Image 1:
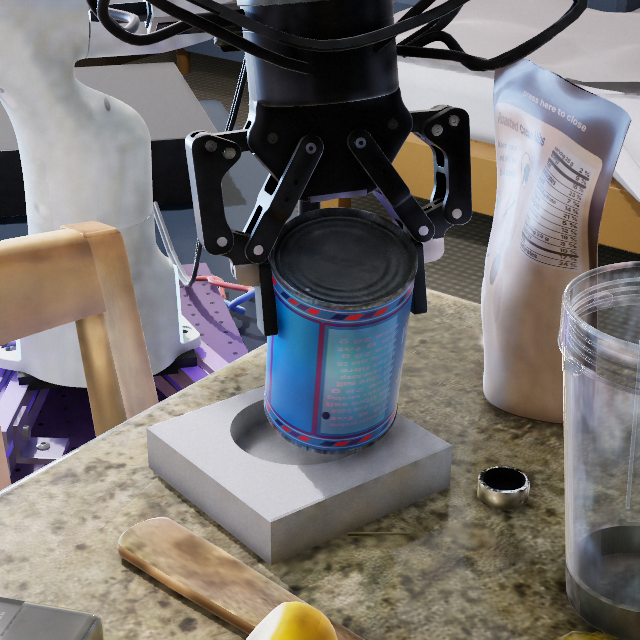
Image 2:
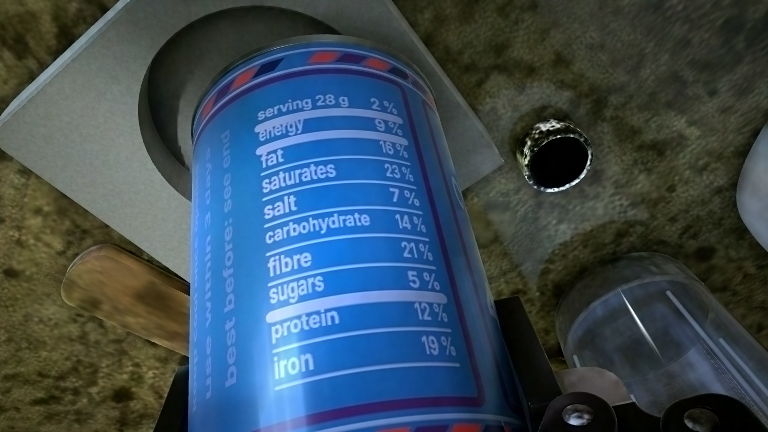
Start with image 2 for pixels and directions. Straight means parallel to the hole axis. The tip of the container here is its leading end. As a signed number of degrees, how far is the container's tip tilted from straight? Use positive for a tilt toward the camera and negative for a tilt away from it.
+18.6°
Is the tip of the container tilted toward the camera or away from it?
toward
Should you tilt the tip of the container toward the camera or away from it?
away
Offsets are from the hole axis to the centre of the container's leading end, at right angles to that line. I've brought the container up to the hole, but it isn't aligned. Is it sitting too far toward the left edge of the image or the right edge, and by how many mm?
The right edge, 16 mm
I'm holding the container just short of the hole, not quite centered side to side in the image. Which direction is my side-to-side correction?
Leftward.
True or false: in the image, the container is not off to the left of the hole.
True
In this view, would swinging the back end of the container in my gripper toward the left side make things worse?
No
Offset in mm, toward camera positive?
6 mm
